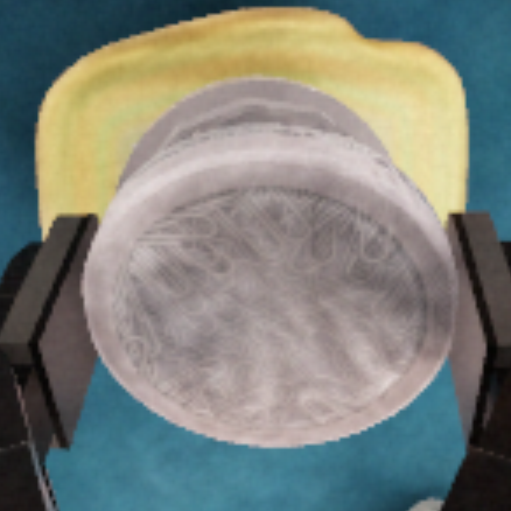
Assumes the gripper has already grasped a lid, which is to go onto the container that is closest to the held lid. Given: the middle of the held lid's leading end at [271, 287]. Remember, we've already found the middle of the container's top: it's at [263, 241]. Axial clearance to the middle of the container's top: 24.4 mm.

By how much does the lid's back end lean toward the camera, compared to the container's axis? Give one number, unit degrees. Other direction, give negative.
-11
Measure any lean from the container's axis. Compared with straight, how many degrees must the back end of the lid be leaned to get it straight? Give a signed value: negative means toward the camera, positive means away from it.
-11°
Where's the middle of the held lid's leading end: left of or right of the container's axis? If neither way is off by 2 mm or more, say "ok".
ok
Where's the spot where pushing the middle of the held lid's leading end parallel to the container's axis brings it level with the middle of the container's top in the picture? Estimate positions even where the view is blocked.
[260, 237]
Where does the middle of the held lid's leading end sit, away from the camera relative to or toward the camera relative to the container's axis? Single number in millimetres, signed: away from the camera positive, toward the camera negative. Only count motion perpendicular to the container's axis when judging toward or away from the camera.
-0.9
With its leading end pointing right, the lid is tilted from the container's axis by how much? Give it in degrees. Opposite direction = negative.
10
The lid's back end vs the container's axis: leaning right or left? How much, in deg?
10° left
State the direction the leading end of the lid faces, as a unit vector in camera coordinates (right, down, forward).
[0.03, -0.54, 0.84]
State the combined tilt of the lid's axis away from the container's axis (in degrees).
15
